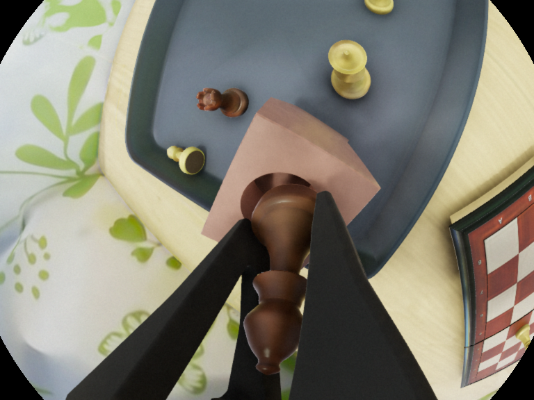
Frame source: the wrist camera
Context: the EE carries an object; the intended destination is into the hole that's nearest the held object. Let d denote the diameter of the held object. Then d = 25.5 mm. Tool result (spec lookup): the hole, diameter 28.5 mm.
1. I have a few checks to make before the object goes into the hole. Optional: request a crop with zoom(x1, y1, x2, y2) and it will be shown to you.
zoom(150, 90, 460, 400)
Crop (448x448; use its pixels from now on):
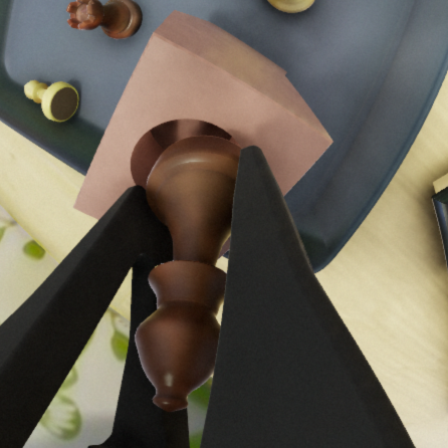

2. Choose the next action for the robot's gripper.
Swing the object's rear end 4° right, pivoting on its leading end. Shift the object 4.4 mm left. Then push it straight in.

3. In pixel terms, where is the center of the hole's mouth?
(187, 171)

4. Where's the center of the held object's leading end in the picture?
(206, 178)

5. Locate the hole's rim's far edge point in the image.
(186, 213)

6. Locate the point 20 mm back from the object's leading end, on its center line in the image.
(197, 245)

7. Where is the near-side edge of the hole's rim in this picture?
(188, 118)

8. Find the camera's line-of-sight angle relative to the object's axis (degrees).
39

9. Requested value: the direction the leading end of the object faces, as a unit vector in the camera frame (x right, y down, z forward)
[0.18, -0.57, 0.80]

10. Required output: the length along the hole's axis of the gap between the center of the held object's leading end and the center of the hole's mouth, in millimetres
3.2

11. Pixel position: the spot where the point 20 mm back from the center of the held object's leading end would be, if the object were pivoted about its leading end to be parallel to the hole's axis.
(205, 244)

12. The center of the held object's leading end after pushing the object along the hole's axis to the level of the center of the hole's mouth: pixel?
(206, 170)
